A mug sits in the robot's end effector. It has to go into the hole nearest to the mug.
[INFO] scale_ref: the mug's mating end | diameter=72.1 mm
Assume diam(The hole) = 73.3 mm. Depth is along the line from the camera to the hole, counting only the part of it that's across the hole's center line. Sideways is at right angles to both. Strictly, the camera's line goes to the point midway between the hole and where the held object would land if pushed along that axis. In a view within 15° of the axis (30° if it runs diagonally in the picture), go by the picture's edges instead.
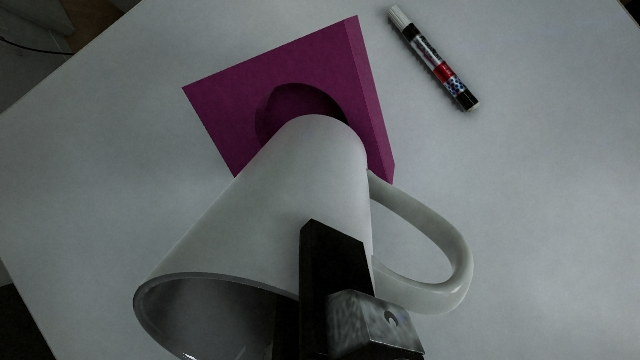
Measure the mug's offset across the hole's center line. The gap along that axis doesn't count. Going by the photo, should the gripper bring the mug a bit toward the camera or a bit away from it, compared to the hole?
A bit toward the camera, 4.9 mm.

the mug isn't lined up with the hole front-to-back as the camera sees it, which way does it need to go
forward, toward the camera

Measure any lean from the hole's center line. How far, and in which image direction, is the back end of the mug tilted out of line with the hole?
6° to the right

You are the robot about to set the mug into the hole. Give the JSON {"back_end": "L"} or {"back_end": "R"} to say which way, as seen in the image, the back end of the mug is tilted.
{"back_end": "R"}

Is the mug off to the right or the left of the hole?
It's off to the right.

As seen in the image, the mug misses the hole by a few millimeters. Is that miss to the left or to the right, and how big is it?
To the right, 20.6 mm

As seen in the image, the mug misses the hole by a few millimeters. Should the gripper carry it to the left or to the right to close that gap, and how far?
To the left, 20.6 mm
